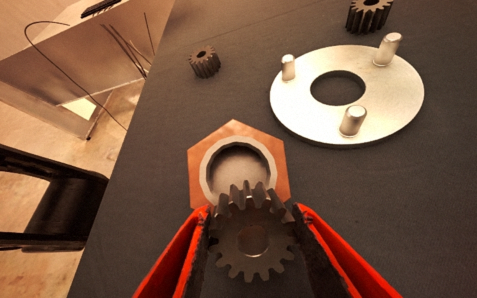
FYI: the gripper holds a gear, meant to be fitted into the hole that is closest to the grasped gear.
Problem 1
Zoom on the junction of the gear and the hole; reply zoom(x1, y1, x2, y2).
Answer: zoom(110, 78, 330, 298)
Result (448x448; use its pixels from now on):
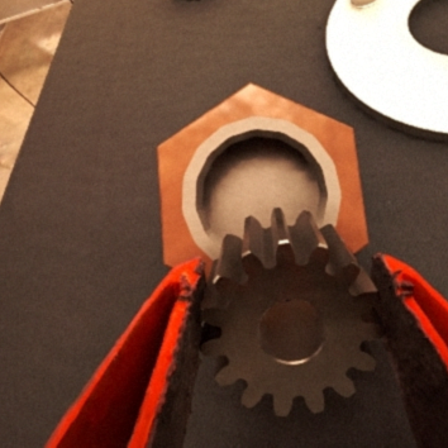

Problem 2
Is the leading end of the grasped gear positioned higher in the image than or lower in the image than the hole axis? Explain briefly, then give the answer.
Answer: Leading end at [283, 276], hole at [261, 194]
Gap along the axis ≈ 7.0 mm
Pushed straight in, it lands at [281, 271]
Its miss has a component of 77.2 px toward the bottom of the picture
Scale that way ≈ 3.21 px/mm
Offset = 77.2 / 3.21 = 24.0 mm
Answer: lower

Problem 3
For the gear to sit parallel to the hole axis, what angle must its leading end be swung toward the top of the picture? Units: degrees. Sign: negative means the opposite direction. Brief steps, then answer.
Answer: Leading end at [283, 276]
20 mm back along its center line: [289, 317]
If it were straight, that would be at [289, 296]
The difference has a component of 21.7 px toward the bottom of the picture
At about 4.4 px/mm, that's 21.7 / 4.4 = 4.9 mm
Its tail end leans asin(4.9 / 20) = 14° that way, so its leading end points toward the top of the picture
Answer: -14

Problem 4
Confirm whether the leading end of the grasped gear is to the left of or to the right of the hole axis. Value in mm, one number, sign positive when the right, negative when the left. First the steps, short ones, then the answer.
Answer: Leading end at [283, 276], hole at [261, 194]
Gap along the axis ≈ 7.0 mm
Pushed straight in, it lands at [281, 271]
Its miss has a component of 20.2 px to the right
Scale that way ≈ 3.13 px/mm
Offset = 20.2 / 3.13 = 6.5 mm
Answer: 6.5

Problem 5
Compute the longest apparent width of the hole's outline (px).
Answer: 133 px

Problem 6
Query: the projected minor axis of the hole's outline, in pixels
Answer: 131 px

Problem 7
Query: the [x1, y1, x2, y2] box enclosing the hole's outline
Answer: [195, 129, 327, 262]

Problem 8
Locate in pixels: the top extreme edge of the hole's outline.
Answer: [261, 129]

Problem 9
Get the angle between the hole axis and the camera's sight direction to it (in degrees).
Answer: 1°

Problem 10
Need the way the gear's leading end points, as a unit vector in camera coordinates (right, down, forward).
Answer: [-0.02, -0.11, 0.99]
